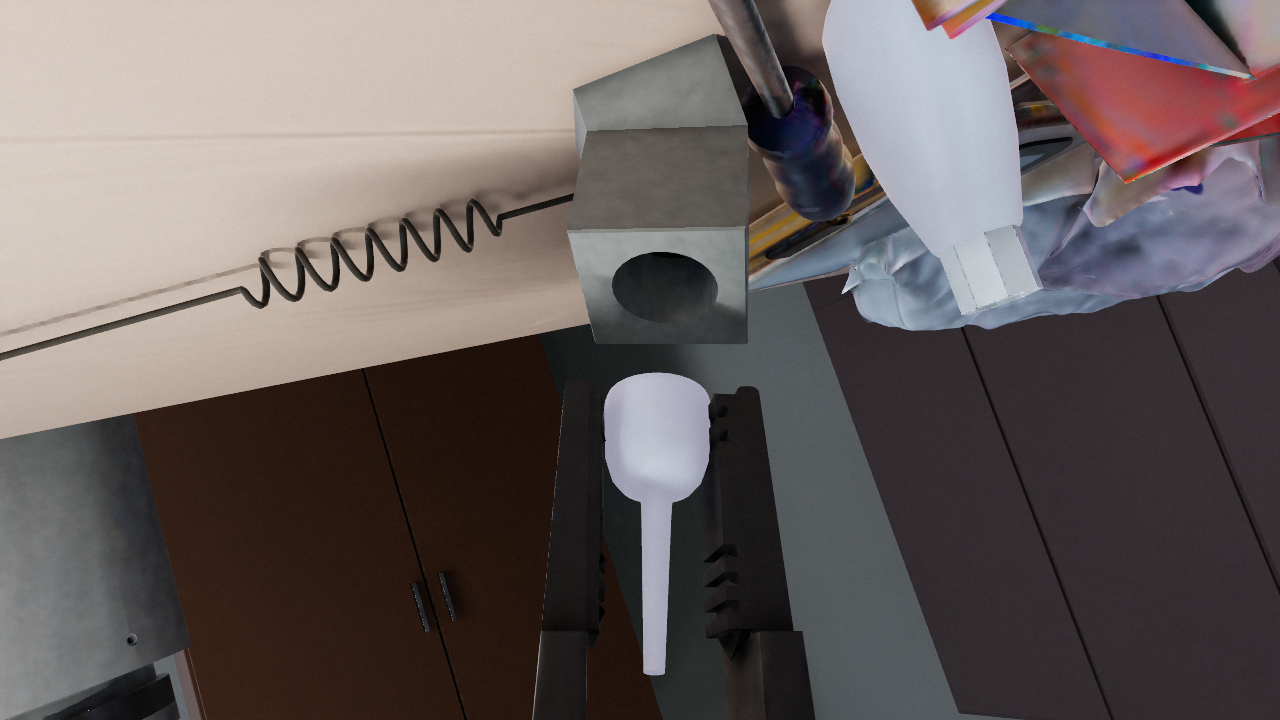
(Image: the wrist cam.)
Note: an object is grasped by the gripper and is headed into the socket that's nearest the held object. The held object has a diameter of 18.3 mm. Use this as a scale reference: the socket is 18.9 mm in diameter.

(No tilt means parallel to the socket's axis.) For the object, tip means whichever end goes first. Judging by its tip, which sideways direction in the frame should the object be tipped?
Right

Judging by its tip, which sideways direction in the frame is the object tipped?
Left

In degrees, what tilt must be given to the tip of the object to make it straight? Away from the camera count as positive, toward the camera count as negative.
+2°

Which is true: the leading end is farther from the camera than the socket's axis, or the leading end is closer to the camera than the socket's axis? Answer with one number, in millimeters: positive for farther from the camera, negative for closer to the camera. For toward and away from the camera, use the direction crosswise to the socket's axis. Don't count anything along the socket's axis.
+8.2

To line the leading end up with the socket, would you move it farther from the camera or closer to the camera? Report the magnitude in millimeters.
8.2 mm closer
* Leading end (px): [657, 400]
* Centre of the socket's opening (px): [664, 289]
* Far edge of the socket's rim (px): [661, 323]
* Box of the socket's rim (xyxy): [611, 251, 718, 323]
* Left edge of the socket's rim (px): [611, 284]
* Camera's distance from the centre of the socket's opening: 14.4 cm
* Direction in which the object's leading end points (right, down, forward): [0.02, -0.82, 0.57]
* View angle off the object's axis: 58°
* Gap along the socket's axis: 18.4 mm
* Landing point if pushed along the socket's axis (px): [665, 318]
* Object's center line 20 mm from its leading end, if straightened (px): [648, 505]
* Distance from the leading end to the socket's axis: 8.2 mm
